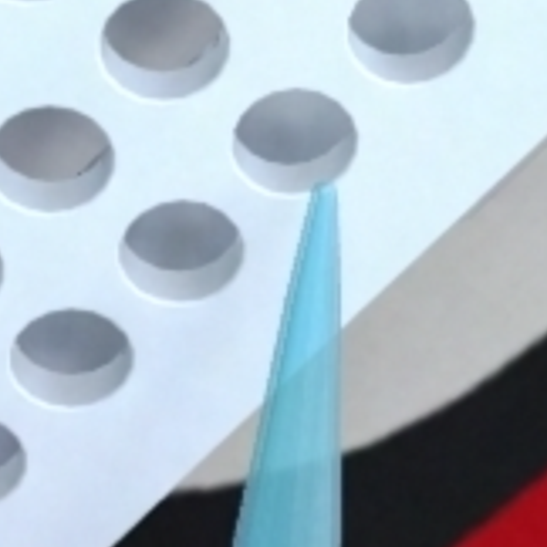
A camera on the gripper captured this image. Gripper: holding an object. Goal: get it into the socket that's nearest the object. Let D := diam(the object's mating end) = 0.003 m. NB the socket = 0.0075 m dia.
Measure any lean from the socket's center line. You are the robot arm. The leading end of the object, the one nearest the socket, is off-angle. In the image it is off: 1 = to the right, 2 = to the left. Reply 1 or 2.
1
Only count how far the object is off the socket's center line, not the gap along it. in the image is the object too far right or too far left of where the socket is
too far right
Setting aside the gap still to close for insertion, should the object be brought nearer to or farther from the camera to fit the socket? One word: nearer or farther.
farther
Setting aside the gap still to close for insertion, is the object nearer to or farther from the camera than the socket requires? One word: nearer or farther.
nearer
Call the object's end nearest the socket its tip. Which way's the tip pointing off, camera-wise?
Toward the camera.
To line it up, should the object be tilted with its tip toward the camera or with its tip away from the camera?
Tilt it 12° with its tip away from the camera.
